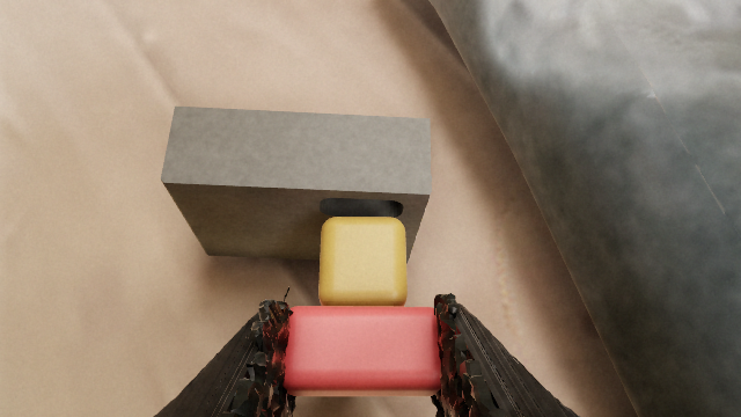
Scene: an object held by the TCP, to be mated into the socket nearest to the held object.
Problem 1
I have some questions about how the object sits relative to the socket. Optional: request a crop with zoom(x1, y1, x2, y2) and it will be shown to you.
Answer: zoom(170, 87, 500, 417)
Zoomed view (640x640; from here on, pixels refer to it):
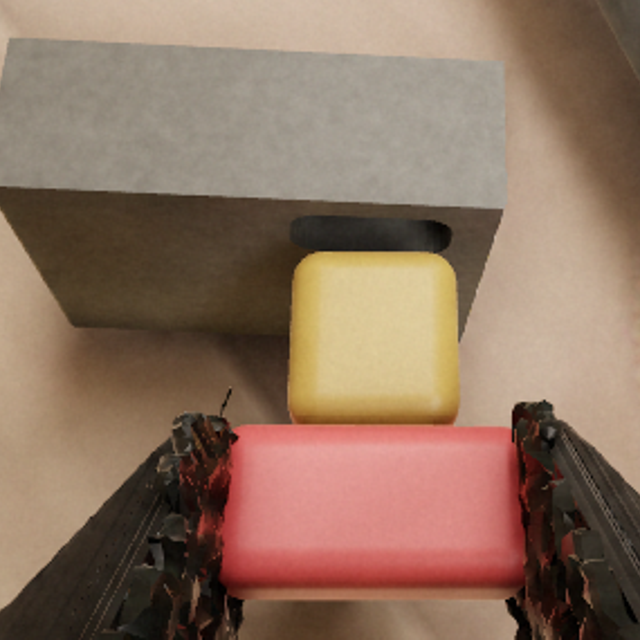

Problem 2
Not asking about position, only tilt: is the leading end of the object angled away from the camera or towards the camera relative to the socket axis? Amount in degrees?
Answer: Away, 4 degrees

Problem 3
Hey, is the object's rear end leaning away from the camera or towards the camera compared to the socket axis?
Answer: Towards

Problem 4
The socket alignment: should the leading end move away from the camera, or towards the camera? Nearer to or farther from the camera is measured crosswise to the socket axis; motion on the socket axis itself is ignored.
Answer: Away

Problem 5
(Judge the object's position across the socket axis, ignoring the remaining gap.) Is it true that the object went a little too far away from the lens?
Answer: No

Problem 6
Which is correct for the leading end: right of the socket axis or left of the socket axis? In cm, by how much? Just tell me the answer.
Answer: 0.0 cm

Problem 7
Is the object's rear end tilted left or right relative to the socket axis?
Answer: Right

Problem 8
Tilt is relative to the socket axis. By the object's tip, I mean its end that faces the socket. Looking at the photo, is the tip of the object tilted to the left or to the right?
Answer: To the left.

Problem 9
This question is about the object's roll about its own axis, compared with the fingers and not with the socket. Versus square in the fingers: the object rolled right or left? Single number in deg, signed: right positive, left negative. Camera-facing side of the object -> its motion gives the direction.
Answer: 1

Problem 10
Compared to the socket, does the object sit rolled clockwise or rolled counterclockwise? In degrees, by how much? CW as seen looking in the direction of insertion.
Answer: Counterclockwise, 2 degrees
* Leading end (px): [374, 259]
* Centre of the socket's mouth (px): [370, 235]
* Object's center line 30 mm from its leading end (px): [374, 566]
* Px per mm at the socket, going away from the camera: 4.0
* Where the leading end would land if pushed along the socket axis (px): [375, 228]
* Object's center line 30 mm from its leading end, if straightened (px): [364, 570]
